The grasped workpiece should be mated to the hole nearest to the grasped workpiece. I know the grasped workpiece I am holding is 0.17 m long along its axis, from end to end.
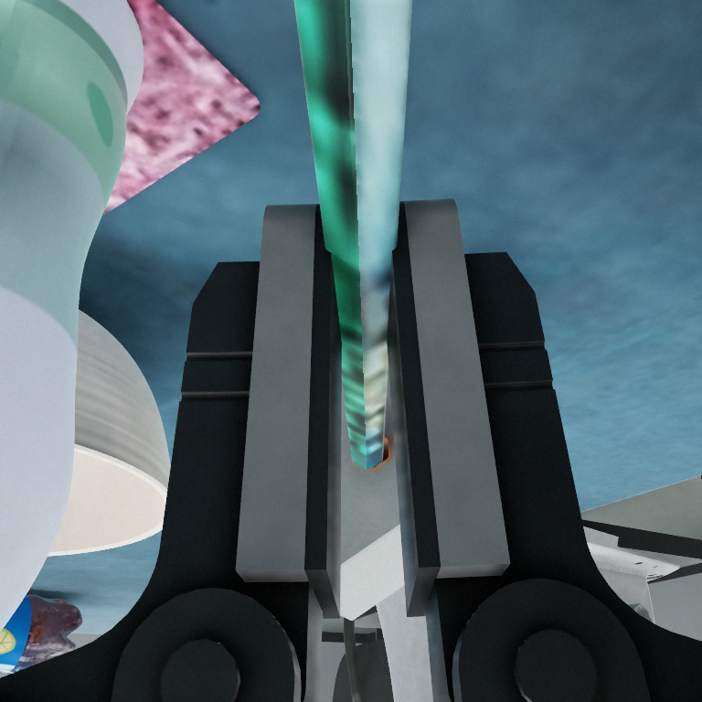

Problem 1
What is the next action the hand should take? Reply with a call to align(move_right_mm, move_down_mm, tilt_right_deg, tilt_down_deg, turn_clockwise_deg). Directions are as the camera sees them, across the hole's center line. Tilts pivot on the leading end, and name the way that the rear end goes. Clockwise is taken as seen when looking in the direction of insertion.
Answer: align(0.1, -2.0, -15, -7, 0)
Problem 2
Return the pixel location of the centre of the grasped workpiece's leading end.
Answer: (367, 453)
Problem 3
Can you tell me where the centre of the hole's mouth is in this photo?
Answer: (371, 449)
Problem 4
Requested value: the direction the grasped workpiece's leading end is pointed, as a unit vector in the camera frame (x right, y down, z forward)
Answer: [0.03, 0.37, 0.93]
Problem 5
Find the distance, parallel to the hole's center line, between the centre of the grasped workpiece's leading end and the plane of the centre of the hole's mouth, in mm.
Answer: 3.4 mm
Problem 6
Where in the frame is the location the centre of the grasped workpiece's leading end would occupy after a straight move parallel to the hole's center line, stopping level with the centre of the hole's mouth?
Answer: (371, 458)
